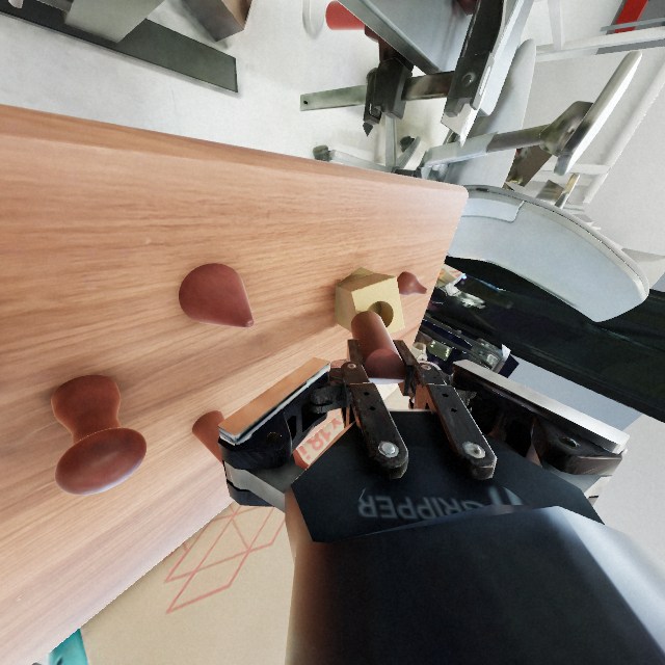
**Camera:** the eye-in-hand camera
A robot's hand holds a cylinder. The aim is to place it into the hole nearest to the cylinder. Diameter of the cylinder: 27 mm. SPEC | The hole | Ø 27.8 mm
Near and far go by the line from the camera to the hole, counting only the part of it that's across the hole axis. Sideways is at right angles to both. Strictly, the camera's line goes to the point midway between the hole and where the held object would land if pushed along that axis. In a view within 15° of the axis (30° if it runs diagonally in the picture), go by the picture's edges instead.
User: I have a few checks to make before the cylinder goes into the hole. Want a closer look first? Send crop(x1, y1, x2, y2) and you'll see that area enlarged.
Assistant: crop(270, 250, 450, 430)
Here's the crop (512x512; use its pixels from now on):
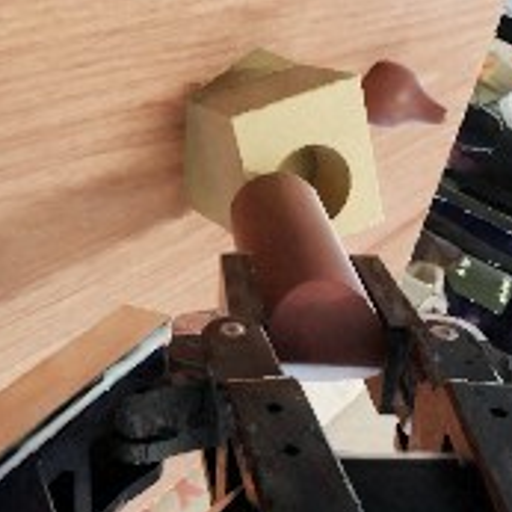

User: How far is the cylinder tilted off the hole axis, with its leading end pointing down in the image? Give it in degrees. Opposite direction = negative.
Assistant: -14.2

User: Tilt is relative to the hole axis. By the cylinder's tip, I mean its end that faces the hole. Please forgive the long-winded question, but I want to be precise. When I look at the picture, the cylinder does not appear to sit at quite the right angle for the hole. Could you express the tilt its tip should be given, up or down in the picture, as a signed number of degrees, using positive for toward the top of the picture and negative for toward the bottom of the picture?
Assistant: -14.2°

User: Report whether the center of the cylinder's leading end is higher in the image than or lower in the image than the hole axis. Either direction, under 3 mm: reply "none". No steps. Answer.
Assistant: Lower

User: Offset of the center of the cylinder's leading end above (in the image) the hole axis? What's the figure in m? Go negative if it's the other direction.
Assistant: -0.0125

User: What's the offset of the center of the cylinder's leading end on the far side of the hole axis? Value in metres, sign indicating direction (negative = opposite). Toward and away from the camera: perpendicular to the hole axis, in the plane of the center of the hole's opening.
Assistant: -0.0100

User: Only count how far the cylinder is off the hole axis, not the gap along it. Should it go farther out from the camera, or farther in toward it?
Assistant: Farther out from the camera, 10.0 mm.

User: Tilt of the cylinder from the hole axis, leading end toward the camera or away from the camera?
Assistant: Away
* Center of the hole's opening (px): x=311, y=188
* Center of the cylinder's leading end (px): x=274, y=213
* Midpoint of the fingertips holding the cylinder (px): x=295, y=289
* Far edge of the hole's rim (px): x=343, y=208
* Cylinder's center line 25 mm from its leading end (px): x=287, y=251
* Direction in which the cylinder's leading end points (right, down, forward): [0.00, -0.43, 0.90]
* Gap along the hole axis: 0.0070 m
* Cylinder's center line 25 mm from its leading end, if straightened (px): x=312, y=239
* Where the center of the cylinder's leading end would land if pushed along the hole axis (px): x=265, y=207
